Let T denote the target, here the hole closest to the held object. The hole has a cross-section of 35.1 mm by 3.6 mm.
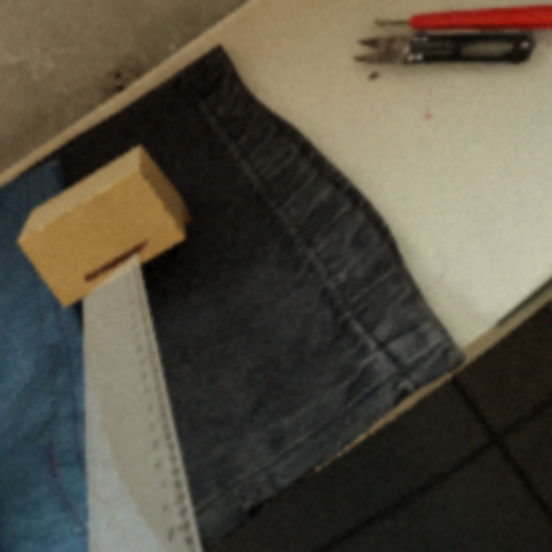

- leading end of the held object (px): (110, 277)
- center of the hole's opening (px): (117, 261)
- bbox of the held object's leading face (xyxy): [84, 252, 136, 300]
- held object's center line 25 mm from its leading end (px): (113, 299)
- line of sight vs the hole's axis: 22°
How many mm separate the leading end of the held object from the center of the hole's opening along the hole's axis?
Can't tell exactly at this size: probably 0 to 30 mm. A closer look would help.
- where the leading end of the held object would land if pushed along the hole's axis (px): (111, 274)
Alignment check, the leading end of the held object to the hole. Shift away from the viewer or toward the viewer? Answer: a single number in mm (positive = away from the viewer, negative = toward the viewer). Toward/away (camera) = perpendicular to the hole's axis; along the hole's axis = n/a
-6.6
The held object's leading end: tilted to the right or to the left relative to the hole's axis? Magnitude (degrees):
left, 5°
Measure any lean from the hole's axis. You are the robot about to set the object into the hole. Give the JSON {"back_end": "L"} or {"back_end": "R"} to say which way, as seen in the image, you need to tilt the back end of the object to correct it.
{"back_end": "L"}
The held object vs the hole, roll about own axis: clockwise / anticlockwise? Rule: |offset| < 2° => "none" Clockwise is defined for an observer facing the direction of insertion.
anticlockwise
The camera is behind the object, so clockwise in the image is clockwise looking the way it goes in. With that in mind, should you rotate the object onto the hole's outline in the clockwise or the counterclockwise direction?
Rotate it in the clockwise direction.
